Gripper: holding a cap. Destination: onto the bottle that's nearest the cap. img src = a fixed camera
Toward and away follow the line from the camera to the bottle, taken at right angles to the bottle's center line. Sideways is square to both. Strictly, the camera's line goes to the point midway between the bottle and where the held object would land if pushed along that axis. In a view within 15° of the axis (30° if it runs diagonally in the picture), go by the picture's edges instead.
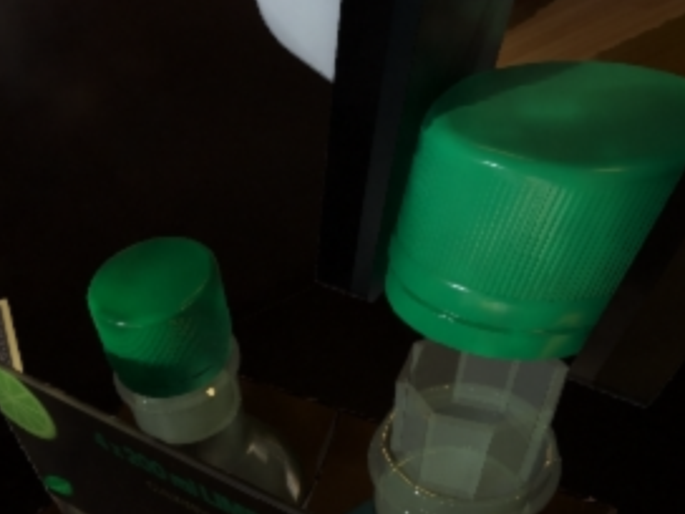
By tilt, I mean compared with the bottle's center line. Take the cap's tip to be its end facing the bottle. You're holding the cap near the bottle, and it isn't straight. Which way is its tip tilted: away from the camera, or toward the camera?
toward

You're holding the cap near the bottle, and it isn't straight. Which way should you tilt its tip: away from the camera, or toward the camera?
away

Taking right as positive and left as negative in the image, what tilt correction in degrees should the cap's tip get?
7°

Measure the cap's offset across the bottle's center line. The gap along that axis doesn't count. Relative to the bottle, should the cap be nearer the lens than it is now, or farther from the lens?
Farther

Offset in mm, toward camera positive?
1.9 mm

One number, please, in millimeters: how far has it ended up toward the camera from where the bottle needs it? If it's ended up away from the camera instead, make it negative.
+1.9 mm
